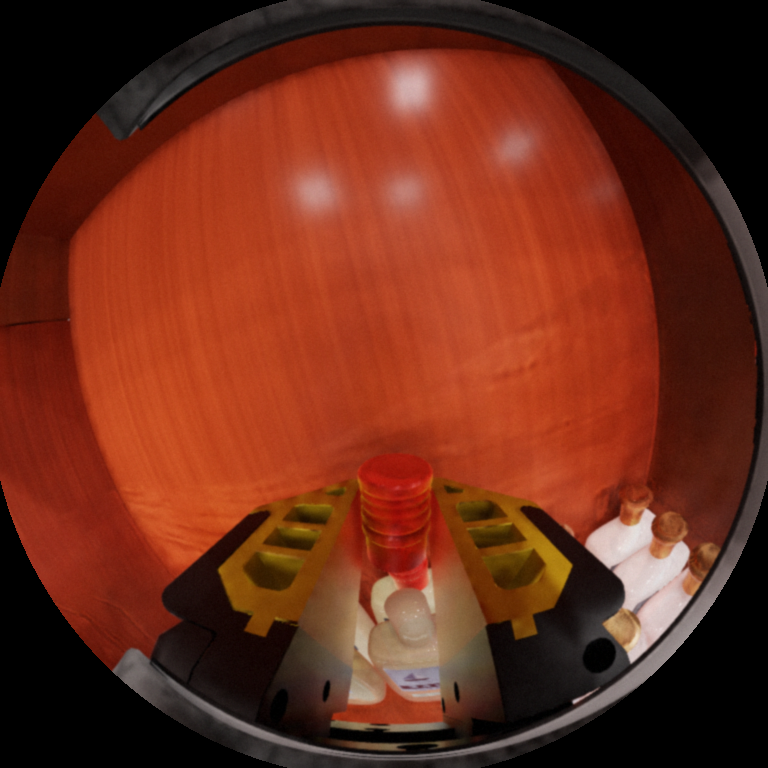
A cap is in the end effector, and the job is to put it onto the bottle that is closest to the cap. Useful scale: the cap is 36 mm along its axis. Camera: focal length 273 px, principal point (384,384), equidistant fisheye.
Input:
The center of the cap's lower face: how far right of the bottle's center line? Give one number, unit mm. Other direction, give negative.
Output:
3.9
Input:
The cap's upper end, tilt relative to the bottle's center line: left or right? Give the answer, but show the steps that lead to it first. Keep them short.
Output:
Lower end at (396,553)
30 mm back along its center line: (395,486)
If it were straight, that would be at (375,488)
The difference has a component of 19.7 px right
At about 3.26 px/mm, that's 19.7 / 3.26 = 6.0 mm
Its upper end leans asin(6.0 / 30) = 12° that way, so its lower end points left
Answer: right
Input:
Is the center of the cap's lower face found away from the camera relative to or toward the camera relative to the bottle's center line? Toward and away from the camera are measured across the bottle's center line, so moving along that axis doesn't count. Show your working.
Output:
Lower end at (396,553), bottle at (405,603)
Gap along the axis ≈ 31.9 mm
Pushed straight on, it lands at (412,598)
Its miss has a component of 3.0 px away from the camera
Scale that way ≈ 1.77 px/mm
Offset = 3.0 / 1.77 = 1.7 mm
Answer: away
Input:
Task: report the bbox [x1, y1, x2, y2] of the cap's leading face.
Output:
[367, 535, 425, 574]
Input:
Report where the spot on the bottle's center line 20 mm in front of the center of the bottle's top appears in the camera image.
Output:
(394,578)
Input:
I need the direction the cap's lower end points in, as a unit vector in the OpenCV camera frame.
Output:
[0.04, 0.98, 0.18]
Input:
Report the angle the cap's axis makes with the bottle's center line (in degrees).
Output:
12°
